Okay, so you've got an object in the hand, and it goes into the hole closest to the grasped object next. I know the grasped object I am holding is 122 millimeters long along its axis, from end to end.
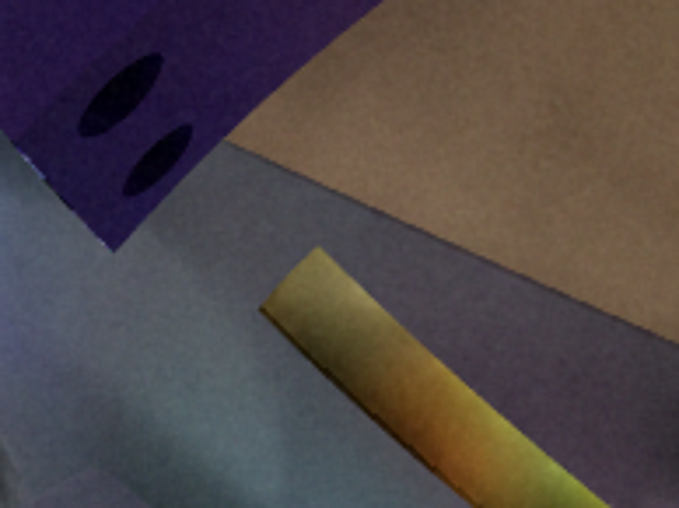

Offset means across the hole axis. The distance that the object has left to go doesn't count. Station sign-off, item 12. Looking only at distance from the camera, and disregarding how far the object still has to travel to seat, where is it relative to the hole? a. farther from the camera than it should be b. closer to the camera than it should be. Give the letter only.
a

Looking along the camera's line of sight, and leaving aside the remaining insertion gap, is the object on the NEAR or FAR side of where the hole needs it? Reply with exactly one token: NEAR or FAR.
FAR

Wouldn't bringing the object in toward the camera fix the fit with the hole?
Yes
